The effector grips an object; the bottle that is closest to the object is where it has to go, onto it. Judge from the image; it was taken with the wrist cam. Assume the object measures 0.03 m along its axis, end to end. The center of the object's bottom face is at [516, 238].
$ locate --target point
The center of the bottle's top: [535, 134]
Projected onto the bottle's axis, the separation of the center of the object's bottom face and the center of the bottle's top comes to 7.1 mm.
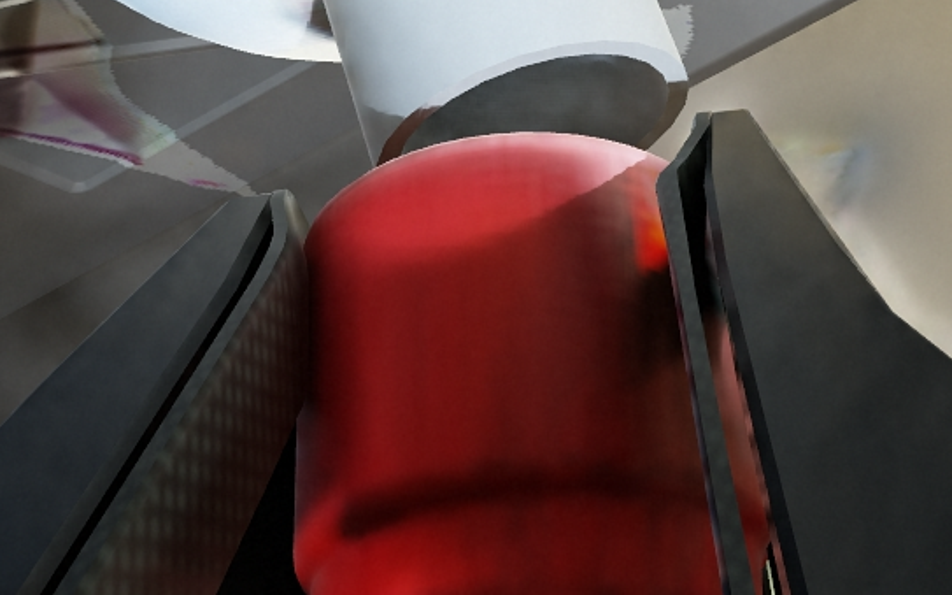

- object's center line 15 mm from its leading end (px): [529, 451]
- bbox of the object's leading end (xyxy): [303, 121, 726, 335]
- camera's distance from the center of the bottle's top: 12.2 cm
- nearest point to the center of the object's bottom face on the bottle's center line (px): [567, 224]
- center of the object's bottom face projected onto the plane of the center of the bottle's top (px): [486, 147]
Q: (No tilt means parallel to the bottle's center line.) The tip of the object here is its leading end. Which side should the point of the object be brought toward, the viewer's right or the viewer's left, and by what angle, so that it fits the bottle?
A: The viewer's left, 13.1°
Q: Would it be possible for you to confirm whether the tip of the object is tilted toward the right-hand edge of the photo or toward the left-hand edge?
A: It is tilted toward the right-hand edge.
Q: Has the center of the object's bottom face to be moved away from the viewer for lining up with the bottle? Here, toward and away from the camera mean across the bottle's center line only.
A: yes
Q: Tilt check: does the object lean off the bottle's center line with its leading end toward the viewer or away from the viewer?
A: away
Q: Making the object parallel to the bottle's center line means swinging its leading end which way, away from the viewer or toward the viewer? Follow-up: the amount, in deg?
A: 7.5° toward
